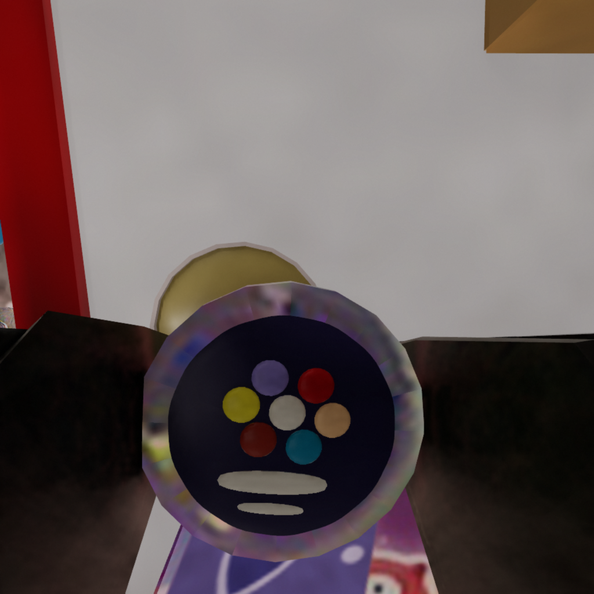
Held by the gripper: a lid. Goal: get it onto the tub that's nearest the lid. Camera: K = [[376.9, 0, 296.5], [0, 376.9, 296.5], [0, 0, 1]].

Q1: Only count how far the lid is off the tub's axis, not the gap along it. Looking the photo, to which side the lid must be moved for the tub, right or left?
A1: Left

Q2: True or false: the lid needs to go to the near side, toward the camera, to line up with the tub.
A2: True

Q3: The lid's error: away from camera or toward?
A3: Away from the camera.

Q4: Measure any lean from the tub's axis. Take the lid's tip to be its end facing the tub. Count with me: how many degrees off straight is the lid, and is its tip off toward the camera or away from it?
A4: 2 degrees, away from the camera.
